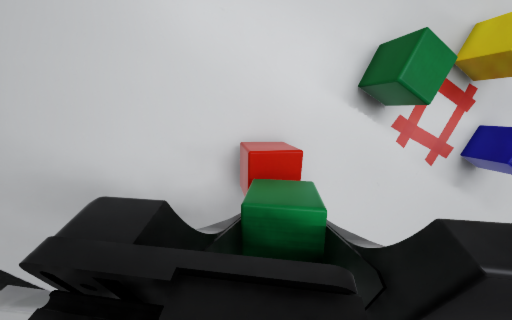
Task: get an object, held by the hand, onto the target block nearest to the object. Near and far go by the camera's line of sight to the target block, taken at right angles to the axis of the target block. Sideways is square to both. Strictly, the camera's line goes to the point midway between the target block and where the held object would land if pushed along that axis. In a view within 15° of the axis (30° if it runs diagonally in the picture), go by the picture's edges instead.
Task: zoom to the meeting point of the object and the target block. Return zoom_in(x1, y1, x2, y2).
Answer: zoom_in(210, 110, 390, 290)
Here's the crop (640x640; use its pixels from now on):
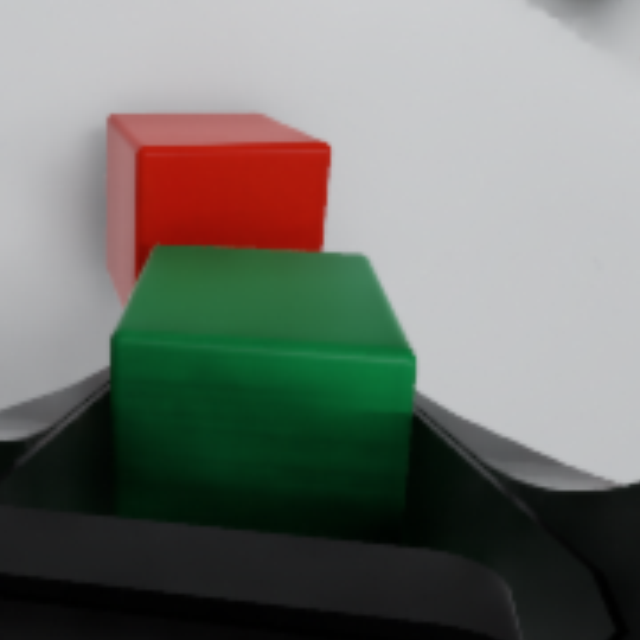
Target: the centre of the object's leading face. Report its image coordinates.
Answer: (255, 344)
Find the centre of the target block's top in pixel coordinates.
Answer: (234, 244)
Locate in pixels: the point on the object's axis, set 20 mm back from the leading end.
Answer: (254, 387)
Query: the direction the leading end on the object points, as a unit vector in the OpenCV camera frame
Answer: [0.13, -0.21, 0.97]
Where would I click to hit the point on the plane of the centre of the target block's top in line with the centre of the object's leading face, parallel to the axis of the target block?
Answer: (239, 322)
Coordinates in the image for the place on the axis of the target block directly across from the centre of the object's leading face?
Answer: (250, 261)
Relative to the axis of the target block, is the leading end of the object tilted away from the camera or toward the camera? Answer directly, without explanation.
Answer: away
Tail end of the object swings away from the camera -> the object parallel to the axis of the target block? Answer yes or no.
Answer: yes
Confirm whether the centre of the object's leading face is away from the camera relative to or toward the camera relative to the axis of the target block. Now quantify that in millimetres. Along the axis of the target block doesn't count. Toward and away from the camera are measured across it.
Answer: away, 18.3 mm
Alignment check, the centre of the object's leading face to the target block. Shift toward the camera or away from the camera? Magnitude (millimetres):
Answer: toward, 18.3 mm
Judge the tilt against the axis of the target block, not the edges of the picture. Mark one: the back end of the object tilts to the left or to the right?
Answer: left
